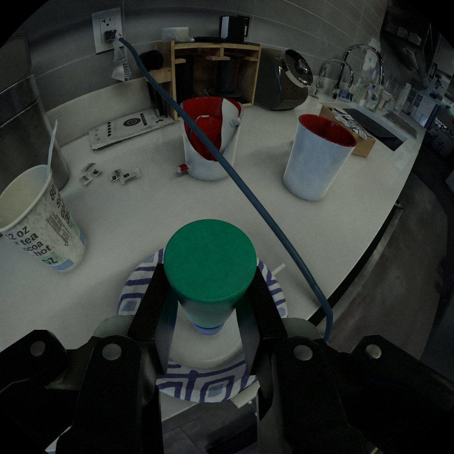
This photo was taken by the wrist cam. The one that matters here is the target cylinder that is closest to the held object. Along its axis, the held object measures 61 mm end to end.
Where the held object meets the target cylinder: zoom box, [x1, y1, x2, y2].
[120, 220, 260, 360]
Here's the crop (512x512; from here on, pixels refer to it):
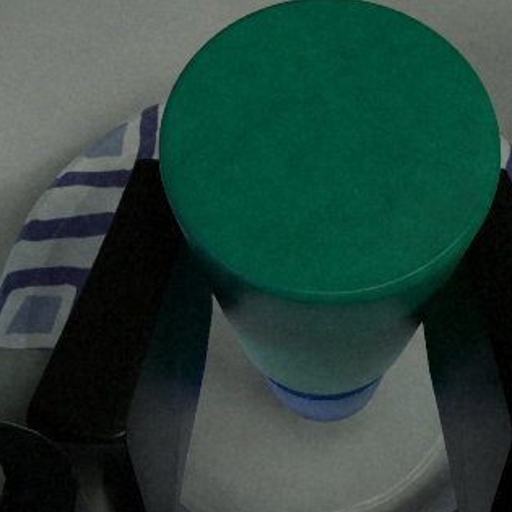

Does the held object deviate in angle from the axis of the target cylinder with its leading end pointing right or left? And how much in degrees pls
Left, 1 degree

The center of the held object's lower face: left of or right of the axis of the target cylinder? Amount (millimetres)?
0 mm

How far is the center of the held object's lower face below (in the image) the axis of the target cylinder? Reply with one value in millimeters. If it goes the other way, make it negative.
3

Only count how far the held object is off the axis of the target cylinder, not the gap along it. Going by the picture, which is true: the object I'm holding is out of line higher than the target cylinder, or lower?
lower
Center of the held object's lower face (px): (322, 307)
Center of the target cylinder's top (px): (322, 325)
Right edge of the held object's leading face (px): (413, 310)
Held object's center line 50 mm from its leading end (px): (328, 182)
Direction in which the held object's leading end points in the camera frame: [-0.10, 0.58, 0.81]
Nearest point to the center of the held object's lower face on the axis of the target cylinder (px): (321, 291)
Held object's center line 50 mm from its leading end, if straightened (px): (320, 182)
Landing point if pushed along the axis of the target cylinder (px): (323, 338)
